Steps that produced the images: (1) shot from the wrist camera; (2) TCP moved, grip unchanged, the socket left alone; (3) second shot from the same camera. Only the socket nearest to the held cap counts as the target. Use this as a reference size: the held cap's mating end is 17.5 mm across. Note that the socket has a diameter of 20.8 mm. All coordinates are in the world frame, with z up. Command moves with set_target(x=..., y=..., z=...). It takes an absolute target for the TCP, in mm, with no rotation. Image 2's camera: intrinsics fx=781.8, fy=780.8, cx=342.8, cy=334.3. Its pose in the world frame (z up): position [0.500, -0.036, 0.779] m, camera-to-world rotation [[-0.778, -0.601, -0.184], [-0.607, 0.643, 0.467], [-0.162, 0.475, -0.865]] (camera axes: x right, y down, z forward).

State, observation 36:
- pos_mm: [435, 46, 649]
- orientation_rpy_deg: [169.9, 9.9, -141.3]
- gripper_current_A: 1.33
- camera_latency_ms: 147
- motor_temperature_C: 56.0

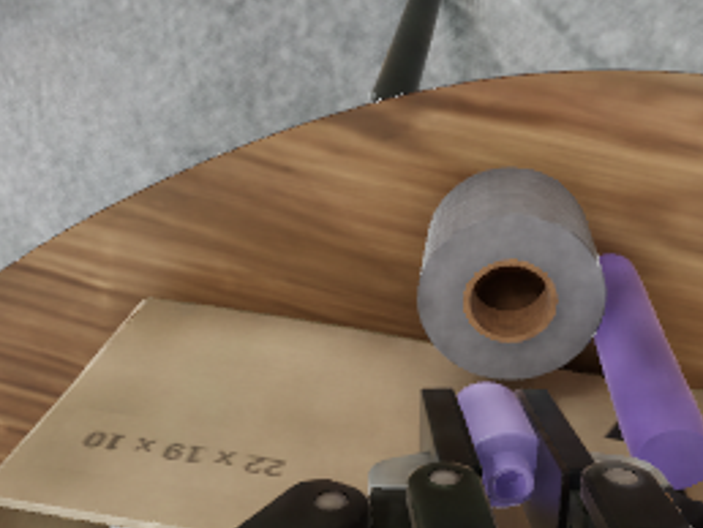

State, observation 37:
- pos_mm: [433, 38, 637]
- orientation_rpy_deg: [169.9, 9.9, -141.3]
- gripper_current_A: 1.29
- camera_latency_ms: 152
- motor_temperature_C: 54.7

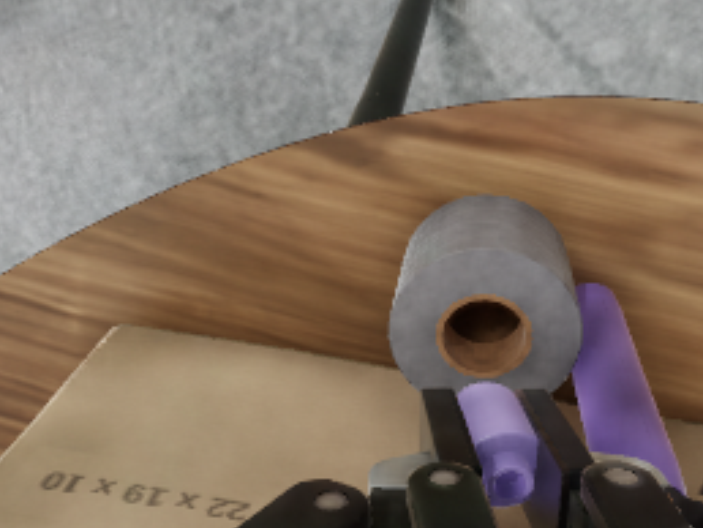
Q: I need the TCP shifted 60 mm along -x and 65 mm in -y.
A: set_target(x=373, y=-27, z=637)
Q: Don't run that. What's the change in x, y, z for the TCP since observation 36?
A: [-2, -8, -12]
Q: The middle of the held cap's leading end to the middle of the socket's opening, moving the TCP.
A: set_target(x=433, y=38, z=603)
